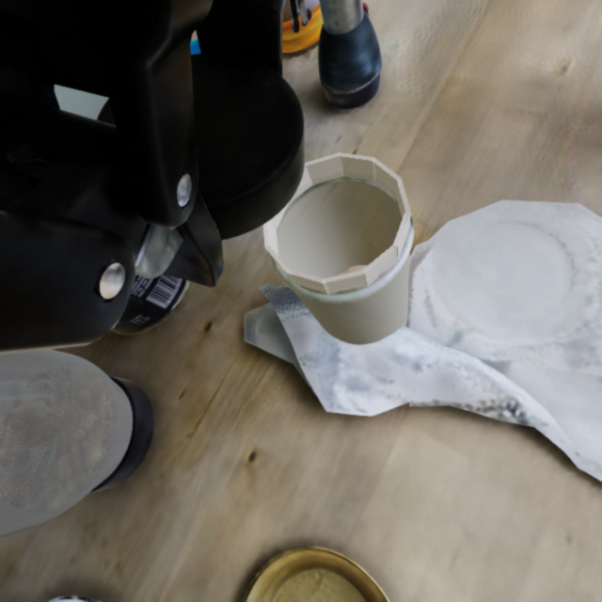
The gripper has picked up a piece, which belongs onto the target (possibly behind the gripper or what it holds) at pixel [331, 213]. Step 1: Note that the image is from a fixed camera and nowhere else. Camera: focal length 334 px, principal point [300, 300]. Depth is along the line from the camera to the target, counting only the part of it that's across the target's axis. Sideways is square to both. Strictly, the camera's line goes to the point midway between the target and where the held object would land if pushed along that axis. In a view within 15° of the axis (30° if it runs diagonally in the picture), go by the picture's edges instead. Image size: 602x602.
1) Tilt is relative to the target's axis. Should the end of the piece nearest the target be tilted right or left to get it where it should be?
right
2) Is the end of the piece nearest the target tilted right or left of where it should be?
left
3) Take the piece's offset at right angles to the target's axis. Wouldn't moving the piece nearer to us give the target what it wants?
Yes
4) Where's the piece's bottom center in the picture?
[213, 162]
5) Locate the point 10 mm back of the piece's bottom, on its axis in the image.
[202, 132]
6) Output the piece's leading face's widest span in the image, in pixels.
187 px
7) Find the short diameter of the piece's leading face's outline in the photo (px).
145 px
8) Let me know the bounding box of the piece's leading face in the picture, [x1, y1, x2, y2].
[119, 95, 304, 243]
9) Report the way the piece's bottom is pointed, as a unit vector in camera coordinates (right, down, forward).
[0.02, 0.35, 0.94]
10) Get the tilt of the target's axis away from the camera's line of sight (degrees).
35 degrees
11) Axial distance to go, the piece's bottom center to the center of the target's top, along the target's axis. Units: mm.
20.6 mm
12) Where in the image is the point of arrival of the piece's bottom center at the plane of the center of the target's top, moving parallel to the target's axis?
[244, 206]
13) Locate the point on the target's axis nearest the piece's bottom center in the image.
[316, 166]
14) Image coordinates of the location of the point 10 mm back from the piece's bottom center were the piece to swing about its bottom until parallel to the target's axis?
[192, 133]
